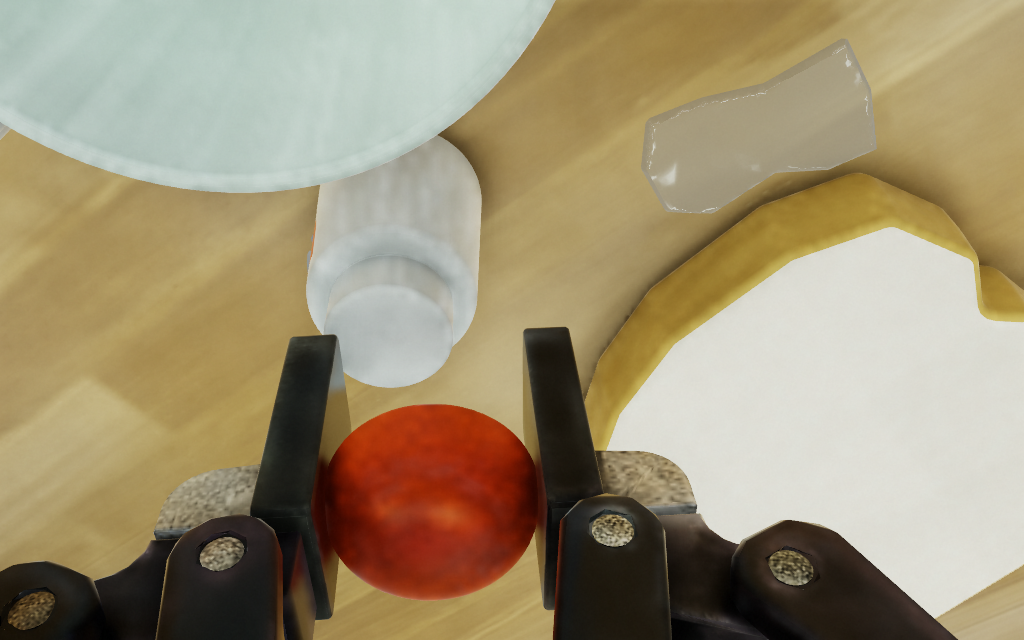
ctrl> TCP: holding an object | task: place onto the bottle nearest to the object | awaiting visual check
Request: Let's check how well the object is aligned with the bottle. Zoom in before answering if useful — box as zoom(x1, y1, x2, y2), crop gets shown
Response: zoom(250, 180, 710, 640)
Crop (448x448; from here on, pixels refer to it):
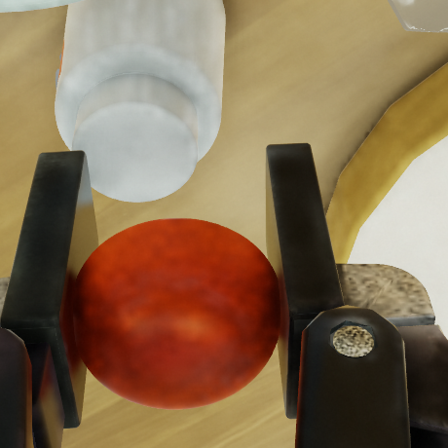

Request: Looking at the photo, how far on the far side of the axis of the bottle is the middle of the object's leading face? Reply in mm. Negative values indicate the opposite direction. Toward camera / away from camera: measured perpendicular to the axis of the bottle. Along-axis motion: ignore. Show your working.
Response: Leading end at (177, 299), bottle at (134, 156)
Gap along the axis ≈ 33.2 mm
Pushed straight on, it lands at (180, 159)
Its miss has a component of 0.6 px farther from the camera
Scale that way ≈ 4.53 px/mm
Offset = 0.6 / 4.53 = 0.1 mm
Answer: 0.1

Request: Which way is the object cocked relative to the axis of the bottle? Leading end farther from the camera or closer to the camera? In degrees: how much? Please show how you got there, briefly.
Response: If it were straight, the object would be seen about 47° from end-on
It's seen about 41° from end-on
Its rear end leans 47 - 41 = 6° closer to the camera, so its leading end points farther from the camera
Answer: Farther, 6°

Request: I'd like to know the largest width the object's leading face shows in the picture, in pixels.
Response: 207 px

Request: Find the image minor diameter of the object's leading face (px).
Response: 158 px

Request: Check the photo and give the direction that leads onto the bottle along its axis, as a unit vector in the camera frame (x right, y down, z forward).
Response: [-0.06, -0.59, 0.81]

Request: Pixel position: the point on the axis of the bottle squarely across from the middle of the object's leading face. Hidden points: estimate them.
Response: (121, 297)
